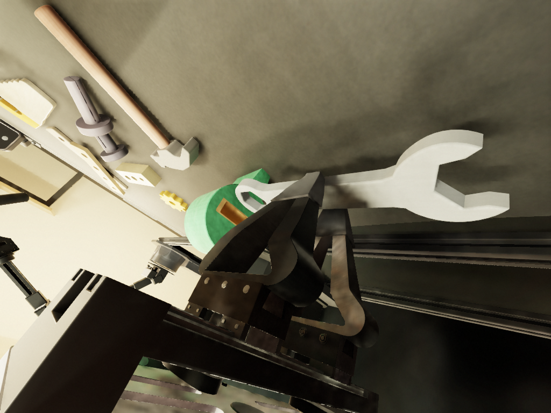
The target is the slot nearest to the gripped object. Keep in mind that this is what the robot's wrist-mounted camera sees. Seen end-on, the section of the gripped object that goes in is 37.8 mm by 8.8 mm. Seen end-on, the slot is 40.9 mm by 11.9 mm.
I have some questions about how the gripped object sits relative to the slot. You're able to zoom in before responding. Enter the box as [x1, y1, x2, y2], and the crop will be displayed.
[180, 60, 400, 280]
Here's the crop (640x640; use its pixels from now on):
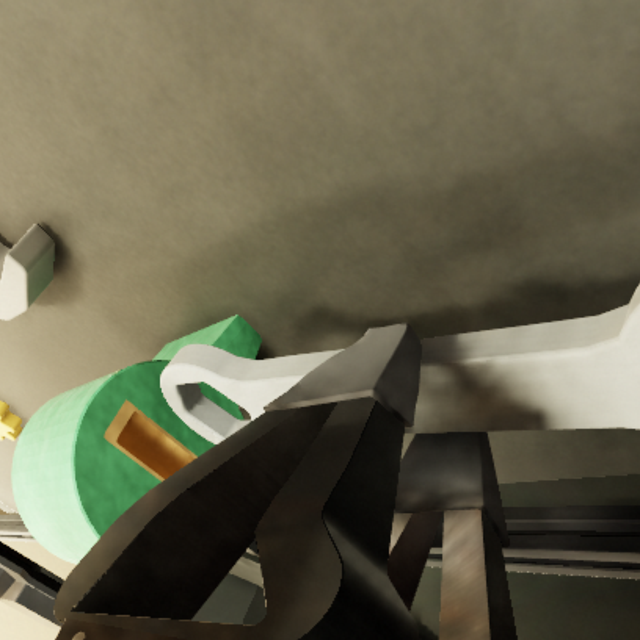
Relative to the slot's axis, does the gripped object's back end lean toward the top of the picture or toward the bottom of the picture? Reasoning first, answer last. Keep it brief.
Leading end at [185, 406]
50 mm back along its center line: [301, 397]
If it were straight, that would be at [295, 376]
The difference has a component of 21.4 px toward the bottom of the picture
At about 3.99 px/mm, that's 21.4 / 3.99 = 5.4 mm
Its back end leans asin(5.4 / 50) = 6° that way, so its leading end points toward the top of the picture
=> Down
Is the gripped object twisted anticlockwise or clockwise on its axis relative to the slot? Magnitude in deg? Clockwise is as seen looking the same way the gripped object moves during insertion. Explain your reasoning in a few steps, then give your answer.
Across its leading end, its midline runs from [169, 389] to [199, 422]
Matched to the slot, that would run from [168, 391] to [200, 420]
So it's rolled about 5° clockwise
=> Clockwise, 5°
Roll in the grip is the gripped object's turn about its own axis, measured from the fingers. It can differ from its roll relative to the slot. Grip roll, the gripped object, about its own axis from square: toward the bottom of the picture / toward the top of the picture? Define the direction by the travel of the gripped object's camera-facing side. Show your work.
Across its leading end, its midline runs from [169, 389] to [199, 422]
Square in the fingers, that would run from [168, 391] to [200, 420]
So it's rolled about 5° toward the top of the picture
=> Up
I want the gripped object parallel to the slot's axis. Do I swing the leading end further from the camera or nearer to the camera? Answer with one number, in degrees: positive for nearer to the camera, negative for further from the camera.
-1
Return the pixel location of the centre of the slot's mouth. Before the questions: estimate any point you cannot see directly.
[174, 464]
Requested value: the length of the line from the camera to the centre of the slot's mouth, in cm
21.1 cm
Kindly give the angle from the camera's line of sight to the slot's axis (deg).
32°
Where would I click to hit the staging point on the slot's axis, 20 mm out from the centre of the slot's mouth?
[210, 458]
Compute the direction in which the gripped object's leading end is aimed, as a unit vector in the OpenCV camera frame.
[-0.69, 0.02, 0.73]
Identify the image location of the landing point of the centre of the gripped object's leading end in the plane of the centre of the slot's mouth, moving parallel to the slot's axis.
[166, 411]
